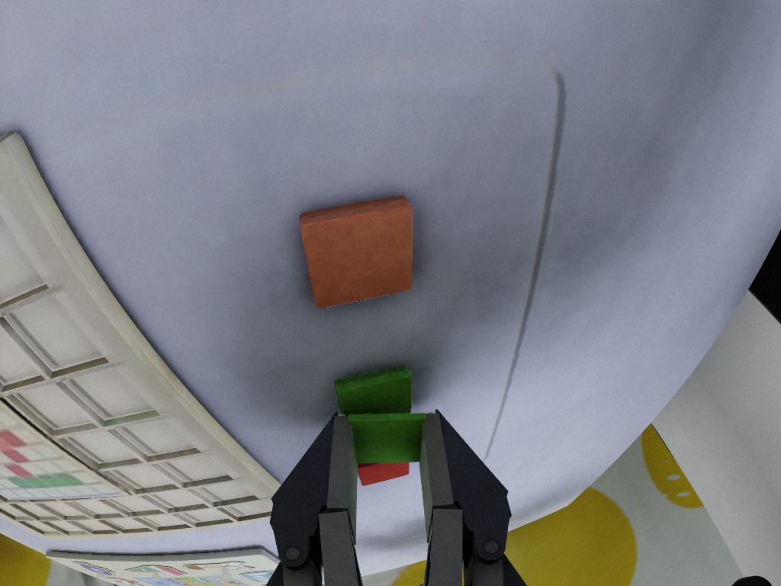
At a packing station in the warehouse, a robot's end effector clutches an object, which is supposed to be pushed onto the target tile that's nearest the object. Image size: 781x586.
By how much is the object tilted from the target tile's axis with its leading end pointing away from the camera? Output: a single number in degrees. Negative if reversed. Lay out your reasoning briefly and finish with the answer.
If it were straight, the object would be seen about 64° from end-on
It's seen about 52° from end-on
Its rear end leans 64 - 52 = 12° closer to the camera, so its leading end points farther from the camera
So: 12

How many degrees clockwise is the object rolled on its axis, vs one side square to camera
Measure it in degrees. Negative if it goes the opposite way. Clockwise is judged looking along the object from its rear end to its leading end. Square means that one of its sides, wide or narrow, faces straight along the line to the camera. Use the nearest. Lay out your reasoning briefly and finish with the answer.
Across its leading end, its midline runs from (350, 437) to (422, 435)
Square to the camera, that would run from (350, 437) to (422, 434)
So it's rolled about 2° clockwise
So: 2

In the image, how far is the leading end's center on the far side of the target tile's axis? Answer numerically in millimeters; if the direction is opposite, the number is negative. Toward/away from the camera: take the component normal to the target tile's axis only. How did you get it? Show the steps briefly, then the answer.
Leading end at (386, 436), target tile at (377, 404)
Gap along the axis ≈ 10.8 mm
Pushed straight on, it lands at (379, 411)
Its miss has a component of 7.8 px farther from the camera
Scale that way ≈ 1.38 px/mm
Offset = 7.8 / 1.38 = 5.7 mm
So: 5.7

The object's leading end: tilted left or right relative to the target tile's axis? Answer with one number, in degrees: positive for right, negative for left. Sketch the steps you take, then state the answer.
Leading end at (386, 436)
10 mm back along its center line: (387, 459)
If it were straight, that would be at (394, 461)
The difference has a component of 5.6 px left
At about 2.93 px/mm, that's 5.6 / 2.93 = 1.9 mm
Its rear end leans asin(1.9 / 10) = 11° that way, so its leading end points right
So: 11

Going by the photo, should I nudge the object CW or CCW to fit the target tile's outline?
Nudge it 4° CCW.

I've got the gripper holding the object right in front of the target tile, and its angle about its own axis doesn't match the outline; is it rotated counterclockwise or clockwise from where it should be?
It's rotated 4° clockwise from where it should be.
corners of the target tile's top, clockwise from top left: (337, 392), (412, 375), (411, 413), (346, 429)
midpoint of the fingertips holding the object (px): (387, 441)
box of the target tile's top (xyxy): [337, 375, 412, 429]
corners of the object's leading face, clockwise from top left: (348, 413), (425, 412), (420, 455), (352, 457)
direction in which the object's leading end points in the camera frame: [-0.04, -0.52, 0.86]
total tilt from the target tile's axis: 17°
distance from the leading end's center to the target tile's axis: 5.7 mm
